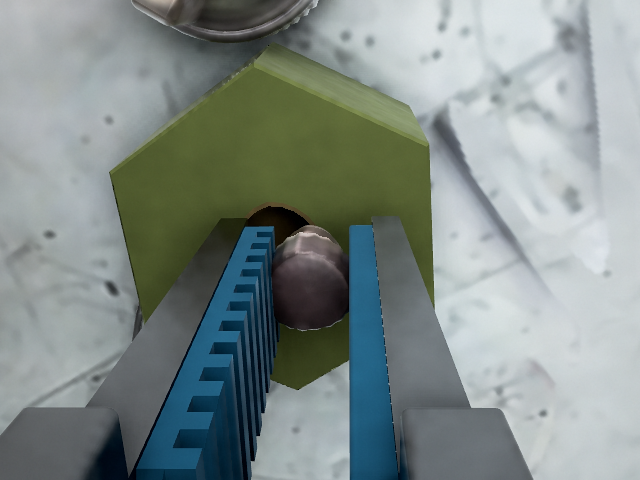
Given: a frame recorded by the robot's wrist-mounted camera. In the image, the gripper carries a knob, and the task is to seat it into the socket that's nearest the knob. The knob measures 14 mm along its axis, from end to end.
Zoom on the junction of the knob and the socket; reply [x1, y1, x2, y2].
[180, 50, 440, 310]
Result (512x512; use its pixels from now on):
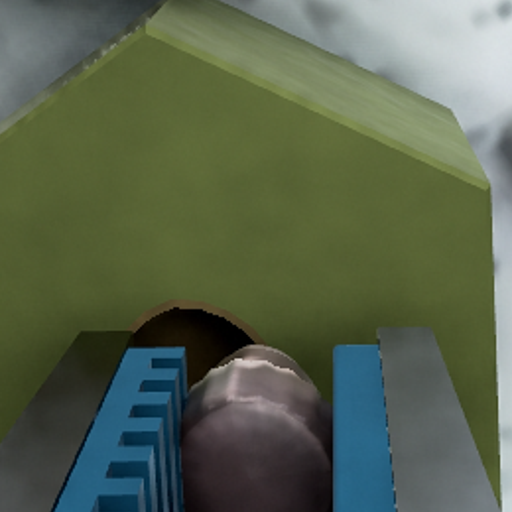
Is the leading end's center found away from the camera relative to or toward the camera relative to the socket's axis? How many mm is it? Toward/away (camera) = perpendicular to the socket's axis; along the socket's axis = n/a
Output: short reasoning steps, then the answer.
Leading end at [260, 389], socket at [192, 384]
Gap along the axis ≈ 7.2 mm
Pushed straight in, it lands at [264, 353]
Its miss has a component of 41.3 px toward the camera
Scale that way ≈ 11.6 px/mm
Offset = 41.3 / 11.6 = 3.6 mm
So: Toward, 3.6 mm
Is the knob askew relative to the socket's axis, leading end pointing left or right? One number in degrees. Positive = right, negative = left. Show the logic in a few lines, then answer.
Leading end at [260, 389]
10 mm back along its center line: [254, 449]
If it were straight, that would be at [255, 449]
The difference has a component of 1.1 px left
At about 15.02 px/mm, that's 1.1 / 15.02 = 0.1 mm
Its back end leans asin(0.1 / 10) = 1° that way, so its leading end points right
So: +1
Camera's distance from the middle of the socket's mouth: 10.2 cm
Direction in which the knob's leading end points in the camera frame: [0.03, -0.39, 0.92]
